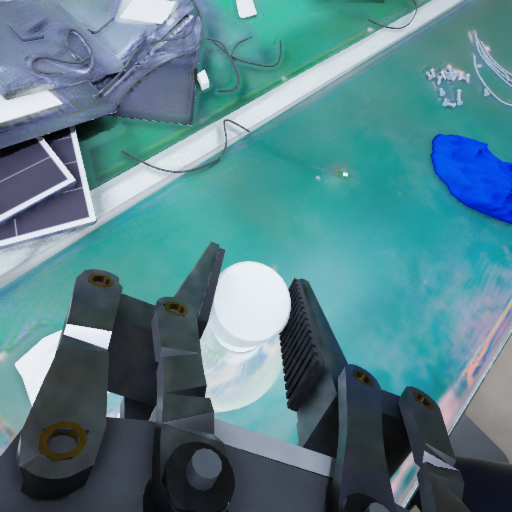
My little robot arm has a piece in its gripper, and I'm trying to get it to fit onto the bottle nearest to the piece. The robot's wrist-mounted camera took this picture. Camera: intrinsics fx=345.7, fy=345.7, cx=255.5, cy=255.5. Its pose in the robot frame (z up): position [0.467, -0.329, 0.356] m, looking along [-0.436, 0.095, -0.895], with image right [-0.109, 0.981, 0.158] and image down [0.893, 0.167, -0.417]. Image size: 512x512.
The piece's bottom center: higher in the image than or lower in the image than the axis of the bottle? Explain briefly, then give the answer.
Bottom at (243, 307), bottle at (239, 324)
Gap along the axis ≈ 37.7 mm
Pushed straight on, it lands at (234, 326)
Its miss has a component of 2.4 px toward the bottom of the picture
Scale that way ≈ 1.79 px/mm
Offset = 2.4 / 1.79 = 1.3 mm
Answer: lower

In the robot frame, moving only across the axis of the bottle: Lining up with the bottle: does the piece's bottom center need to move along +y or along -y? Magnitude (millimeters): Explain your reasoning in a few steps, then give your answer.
Move right ≈ 2.8 mm, along [-0.11, 0.99, 0.00]
Move toward the bottom of the picture ≈ -1.3 mm, along [0.99, 0.11, 0.00]
y: 2.8 × 0.99 + -1.3 × 0.11 = 2.6 mm
Answer: +y, 2.6 mm

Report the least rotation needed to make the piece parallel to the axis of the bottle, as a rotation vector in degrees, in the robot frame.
[7, -6, 0]

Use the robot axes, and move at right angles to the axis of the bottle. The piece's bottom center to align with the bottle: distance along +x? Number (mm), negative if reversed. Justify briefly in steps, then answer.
Move right ≈ 2.8 mm, along [-0.11, 0.99, 0.00]
Move toward the bottom of the picture ≈ -1.3 mm, along [0.99, 0.11, 0.00]
x: 2.8 × -0.11 + -1.3 × 0.99 = -1.6 mm
Answer: -1.6

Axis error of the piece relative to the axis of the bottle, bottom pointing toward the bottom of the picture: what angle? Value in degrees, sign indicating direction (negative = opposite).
-7

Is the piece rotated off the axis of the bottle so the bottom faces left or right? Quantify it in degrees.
left, 6 degrees

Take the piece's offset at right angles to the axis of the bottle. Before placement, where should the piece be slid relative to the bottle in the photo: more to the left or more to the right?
It should be slid more to the right.

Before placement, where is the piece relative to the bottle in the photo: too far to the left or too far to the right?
It's too far to the left.

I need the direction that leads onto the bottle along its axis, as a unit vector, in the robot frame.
[0.00, 0.00, -1.00]

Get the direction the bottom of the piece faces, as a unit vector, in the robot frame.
[-0.11, -0.12, -0.99]

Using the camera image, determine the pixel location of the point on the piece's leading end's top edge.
(244, 269)

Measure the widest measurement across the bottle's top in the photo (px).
54 px

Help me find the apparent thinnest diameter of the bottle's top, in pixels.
53 px

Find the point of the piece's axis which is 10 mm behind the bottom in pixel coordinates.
(248, 303)

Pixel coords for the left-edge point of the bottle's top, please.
(212, 323)

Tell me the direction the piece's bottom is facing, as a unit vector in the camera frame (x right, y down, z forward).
[-0.26, 0.29, 0.92]

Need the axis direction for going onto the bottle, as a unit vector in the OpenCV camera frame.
[-0.16, 0.42, 0.89]
